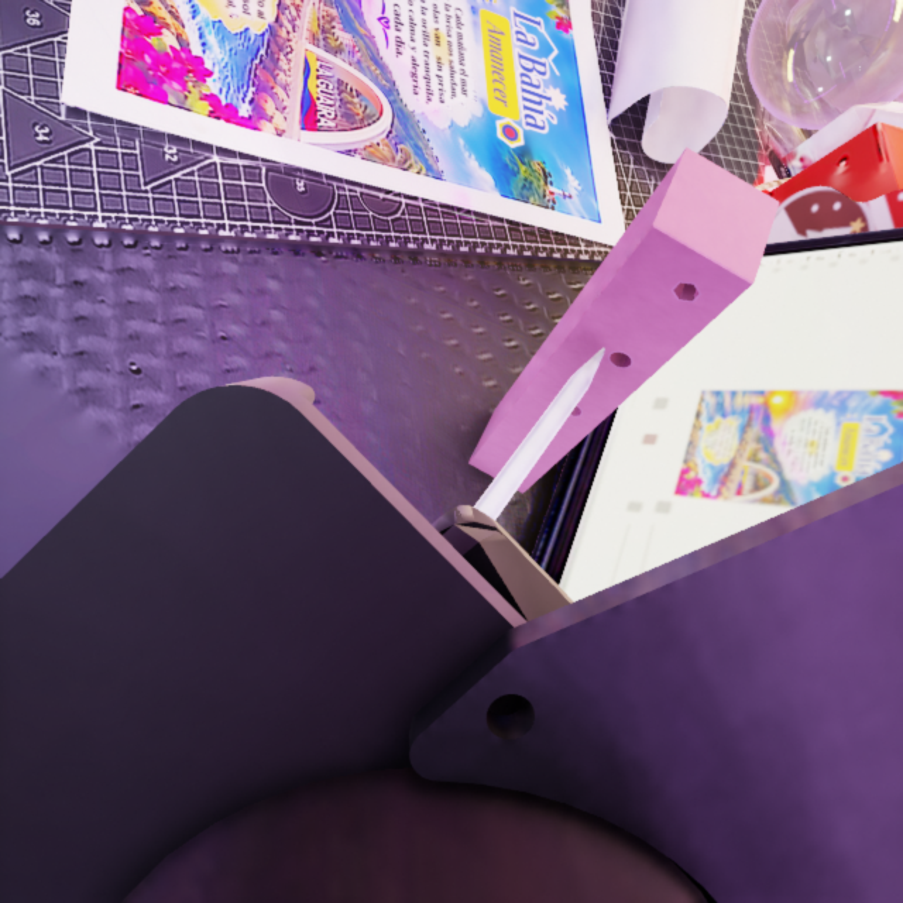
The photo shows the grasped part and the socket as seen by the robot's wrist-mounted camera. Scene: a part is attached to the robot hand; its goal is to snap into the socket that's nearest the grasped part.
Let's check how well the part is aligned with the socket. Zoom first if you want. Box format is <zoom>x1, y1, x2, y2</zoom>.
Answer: <zoom>530, 280, 680, 430</zoom>
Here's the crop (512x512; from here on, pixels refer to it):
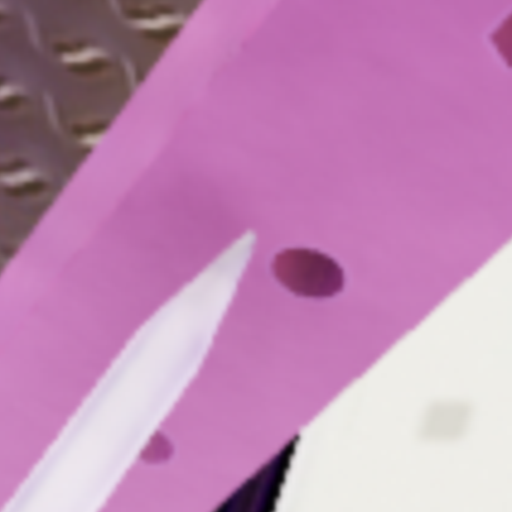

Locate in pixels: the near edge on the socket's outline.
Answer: (318, 250)

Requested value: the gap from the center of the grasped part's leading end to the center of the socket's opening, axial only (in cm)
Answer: 0.06 cm

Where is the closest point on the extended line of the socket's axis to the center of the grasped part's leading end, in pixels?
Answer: (306, 277)

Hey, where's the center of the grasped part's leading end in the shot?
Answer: (251, 236)

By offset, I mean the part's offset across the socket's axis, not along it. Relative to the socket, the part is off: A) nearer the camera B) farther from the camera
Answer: A

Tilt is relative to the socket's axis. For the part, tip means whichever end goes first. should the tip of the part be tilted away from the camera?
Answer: no

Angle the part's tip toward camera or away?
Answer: toward

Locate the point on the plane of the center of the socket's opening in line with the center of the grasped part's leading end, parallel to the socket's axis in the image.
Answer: (253, 232)

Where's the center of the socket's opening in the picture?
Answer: (307, 273)

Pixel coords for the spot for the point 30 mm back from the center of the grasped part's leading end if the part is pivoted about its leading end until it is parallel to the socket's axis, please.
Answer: (145, 479)

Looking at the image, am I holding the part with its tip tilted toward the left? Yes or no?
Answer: No

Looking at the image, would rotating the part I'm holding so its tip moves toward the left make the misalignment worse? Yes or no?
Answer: No

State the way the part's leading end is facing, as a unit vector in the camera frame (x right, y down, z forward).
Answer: [0.52, -0.62, 0.59]

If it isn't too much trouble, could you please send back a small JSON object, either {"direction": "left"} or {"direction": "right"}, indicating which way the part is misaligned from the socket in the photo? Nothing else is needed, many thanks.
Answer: {"direction": "left"}

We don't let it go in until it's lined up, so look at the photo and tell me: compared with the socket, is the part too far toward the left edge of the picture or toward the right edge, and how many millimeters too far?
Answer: Toward the left edge, 6.2 mm

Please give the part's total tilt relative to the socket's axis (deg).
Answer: 14°
